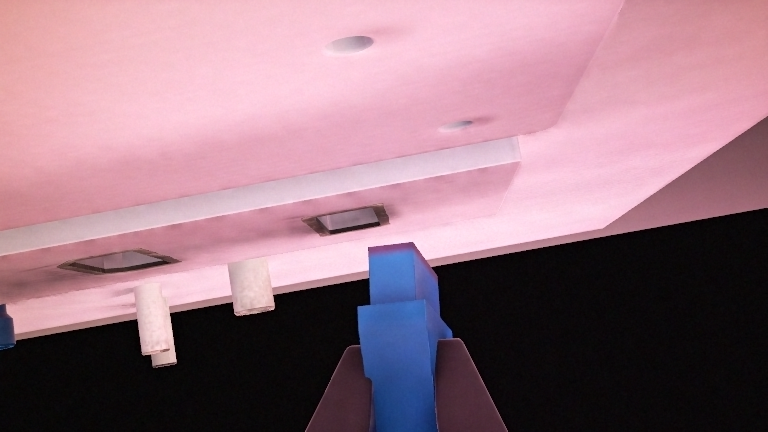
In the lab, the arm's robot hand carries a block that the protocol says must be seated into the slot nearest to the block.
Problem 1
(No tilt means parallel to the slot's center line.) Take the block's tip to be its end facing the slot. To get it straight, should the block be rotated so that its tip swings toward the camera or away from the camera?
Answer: Toward the camera

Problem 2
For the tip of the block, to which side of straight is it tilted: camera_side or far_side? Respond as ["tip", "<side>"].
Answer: ["tip", "far_side"]

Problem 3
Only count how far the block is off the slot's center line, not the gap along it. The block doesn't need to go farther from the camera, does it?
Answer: Yes, it does.

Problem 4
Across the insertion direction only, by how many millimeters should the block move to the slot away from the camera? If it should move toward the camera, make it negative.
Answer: +5.7 mm

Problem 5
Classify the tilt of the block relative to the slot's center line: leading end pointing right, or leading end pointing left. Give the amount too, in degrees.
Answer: 7 degrees right

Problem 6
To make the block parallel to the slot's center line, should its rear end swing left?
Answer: No

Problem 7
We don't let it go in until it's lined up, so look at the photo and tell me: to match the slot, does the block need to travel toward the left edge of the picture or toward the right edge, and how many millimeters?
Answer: Toward the left edge, 7.2 mm

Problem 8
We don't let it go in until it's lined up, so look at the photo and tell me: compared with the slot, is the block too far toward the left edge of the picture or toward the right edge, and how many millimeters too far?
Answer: Toward the right edge, 7.2 mm

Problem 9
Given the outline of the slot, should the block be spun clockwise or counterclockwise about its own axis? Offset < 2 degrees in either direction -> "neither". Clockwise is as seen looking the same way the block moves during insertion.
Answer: Clockwise

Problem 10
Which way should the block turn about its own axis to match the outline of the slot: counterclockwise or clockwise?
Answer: Clockwise

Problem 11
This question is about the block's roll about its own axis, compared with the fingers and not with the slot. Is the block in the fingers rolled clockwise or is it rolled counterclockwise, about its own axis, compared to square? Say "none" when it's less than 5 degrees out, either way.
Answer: Counterclockwise

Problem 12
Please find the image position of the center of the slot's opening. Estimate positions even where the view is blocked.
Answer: [349, 221]

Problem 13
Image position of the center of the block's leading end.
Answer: [404, 262]

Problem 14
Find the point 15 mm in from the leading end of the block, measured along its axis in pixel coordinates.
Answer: [410, 362]

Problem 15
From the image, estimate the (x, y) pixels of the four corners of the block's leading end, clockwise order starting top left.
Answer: [367, 247], [412, 241], [437, 276], [397, 280]

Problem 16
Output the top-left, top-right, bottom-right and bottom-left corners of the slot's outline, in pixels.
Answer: [312, 218], [372, 206], [381, 224], [329, 234]

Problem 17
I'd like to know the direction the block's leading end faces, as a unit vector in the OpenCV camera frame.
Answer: [-0.04, -0.94, 0.34]

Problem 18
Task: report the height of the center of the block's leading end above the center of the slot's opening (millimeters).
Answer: 8.3

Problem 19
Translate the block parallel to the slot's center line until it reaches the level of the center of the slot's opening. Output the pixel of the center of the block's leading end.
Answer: [394, 208]

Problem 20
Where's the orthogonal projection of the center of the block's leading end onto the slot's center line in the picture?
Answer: [358, 274]
